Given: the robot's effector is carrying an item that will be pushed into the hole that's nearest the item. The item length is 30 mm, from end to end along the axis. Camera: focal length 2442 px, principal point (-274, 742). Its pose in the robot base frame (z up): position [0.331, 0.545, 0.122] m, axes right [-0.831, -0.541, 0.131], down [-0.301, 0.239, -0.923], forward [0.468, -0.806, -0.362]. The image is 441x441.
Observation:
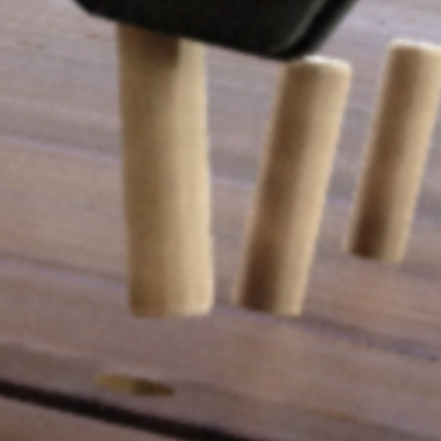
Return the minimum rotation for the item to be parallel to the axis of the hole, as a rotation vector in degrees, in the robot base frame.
[-3, -16, 0]

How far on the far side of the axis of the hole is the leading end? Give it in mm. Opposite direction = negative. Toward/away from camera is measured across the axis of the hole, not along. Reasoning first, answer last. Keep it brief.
Leading end at (171, 315), hole at (134, 385)
Gap along the axis ≈ 4.1 mm
Pushed straight in, it lands at (159, 375)
Its miss has a component of 13.6 px away from the camera
Scale that way ≈ 3.02 px/mm
Offset = 13.6 / 3.02 = 4.5 mm
Answer: +4.5

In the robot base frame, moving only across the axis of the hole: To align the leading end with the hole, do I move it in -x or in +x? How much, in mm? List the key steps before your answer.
Move right ≈ -1.5 mm, along [-0.93, -0.37, 0.00]
Move away from the camera ≈ -4.5 mm, along [0.37, -0.93, 0.00]
x: -1.5 × -0.93 + -4.5 × 0.37 = -0.3 mm
Answer: 0.3 mm -x

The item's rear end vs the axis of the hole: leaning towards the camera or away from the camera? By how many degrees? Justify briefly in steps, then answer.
If it were straight, the item would be seen about 80° from end-on
It's seen about 89° from end-on
Its rear end leans 89 - 80 = 9° away from the camera, so its leading end points towards the camera
Answer: 9 degrees away

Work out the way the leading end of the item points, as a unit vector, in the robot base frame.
[-0.27, 0.05, -0.96]

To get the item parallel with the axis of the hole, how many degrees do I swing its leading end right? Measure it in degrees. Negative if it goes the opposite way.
-14

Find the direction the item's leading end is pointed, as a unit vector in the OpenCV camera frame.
[0.07, 0.98, 0.18]
